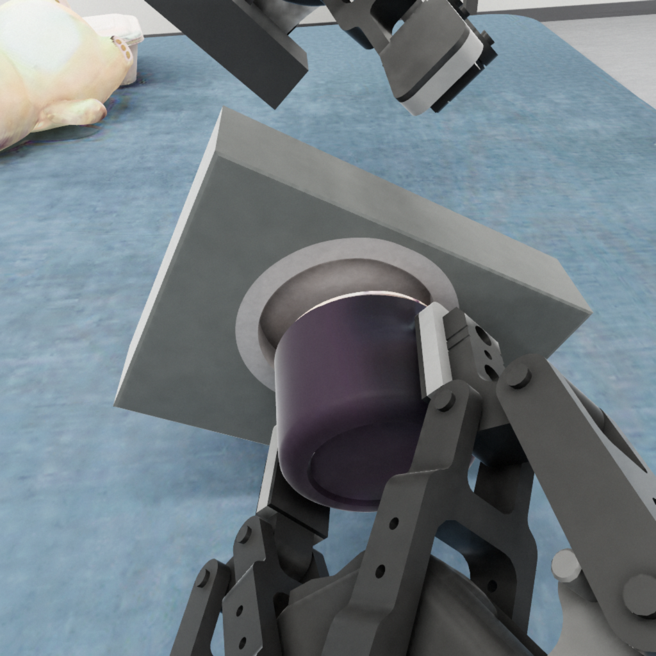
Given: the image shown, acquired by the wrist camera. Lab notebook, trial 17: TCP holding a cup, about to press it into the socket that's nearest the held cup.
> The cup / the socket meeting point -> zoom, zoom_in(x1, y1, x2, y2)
zoom_in(160, 150, 560, 550)
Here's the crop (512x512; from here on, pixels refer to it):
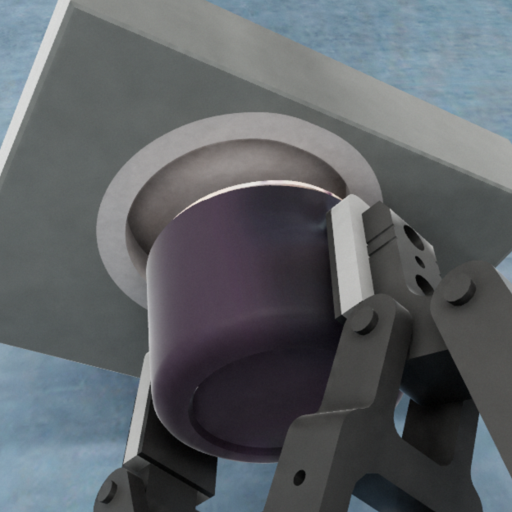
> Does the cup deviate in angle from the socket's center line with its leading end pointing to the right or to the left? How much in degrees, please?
Right, 1°
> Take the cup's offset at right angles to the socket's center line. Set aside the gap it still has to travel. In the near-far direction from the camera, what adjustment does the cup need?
Move it nearer the camera.
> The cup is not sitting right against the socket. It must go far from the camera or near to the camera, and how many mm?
Near to the camera, by 3.0 mm.
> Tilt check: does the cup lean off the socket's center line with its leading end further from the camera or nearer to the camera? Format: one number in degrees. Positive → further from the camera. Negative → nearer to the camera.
-3
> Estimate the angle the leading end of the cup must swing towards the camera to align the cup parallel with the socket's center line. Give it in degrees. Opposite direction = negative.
-3
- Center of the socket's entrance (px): (241, 233)
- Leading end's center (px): (261, 262)
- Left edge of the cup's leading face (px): (151, 280)
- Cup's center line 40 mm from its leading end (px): (282, 394)
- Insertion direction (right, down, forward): [-0.08, -0.65, 0.76]
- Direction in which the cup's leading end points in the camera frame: [-0.07, -0.69, 0.72]
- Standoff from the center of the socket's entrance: 9.0 mm
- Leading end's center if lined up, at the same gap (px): (244, 257)
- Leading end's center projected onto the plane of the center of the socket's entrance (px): (257, 239)
